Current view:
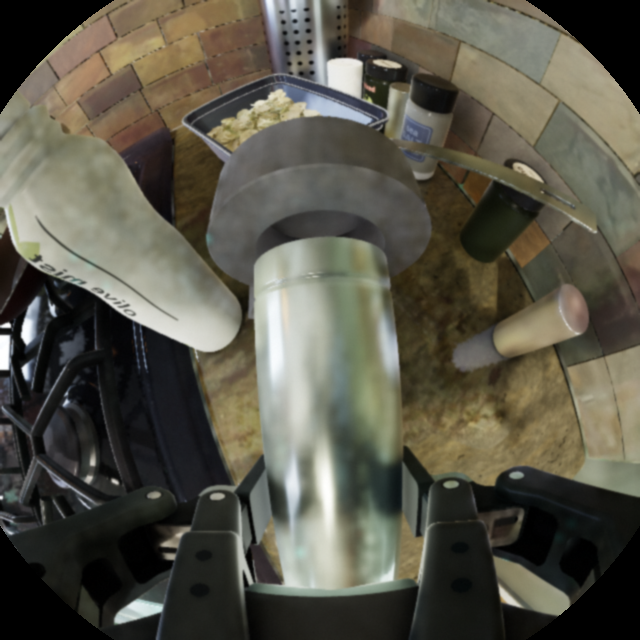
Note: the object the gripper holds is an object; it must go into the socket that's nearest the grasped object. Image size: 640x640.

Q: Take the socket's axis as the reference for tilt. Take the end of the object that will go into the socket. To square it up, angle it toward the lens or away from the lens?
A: Away from the lens
